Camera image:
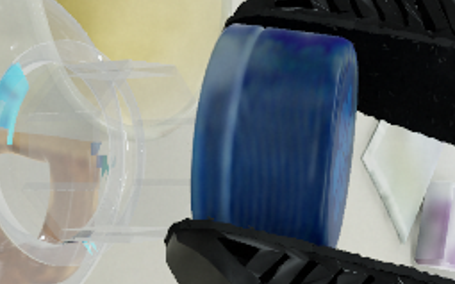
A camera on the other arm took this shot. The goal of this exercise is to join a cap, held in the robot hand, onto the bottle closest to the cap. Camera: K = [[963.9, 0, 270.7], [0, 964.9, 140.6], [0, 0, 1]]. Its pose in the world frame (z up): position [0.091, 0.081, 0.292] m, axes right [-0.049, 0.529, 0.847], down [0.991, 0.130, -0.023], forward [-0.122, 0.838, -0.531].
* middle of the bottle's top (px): (153, 151)
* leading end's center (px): (221, 139)
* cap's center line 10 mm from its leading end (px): (294, 147)
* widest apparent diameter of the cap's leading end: 232 px
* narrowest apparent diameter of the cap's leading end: 53 px
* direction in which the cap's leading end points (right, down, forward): [-0.98, -0.11, 0.18]
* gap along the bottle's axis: 7.8 mm
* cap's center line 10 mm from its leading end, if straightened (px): (285, 137)
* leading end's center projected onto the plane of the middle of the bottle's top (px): (175, 140)

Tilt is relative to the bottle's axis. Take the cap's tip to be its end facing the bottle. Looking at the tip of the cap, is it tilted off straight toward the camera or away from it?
Toward

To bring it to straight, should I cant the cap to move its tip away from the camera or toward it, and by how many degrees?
Tip away from the camera, 22°

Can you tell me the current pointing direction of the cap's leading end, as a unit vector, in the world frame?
[-0.08, -0.38, -0.92]

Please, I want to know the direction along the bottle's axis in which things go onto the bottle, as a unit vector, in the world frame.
[0.00, 0.00, -1.00]

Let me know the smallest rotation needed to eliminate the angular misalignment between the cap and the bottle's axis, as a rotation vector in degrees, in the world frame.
[23, -5, 0]

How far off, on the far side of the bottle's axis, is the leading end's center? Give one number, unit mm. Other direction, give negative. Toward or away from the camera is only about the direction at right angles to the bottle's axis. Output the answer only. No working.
+4.9

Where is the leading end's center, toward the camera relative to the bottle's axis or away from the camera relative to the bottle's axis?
away

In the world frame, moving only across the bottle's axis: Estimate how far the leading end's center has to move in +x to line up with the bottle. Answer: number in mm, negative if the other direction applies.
+2.0

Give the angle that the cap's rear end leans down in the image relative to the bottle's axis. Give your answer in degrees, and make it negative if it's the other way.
+8

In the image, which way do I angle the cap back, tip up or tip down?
Tip down
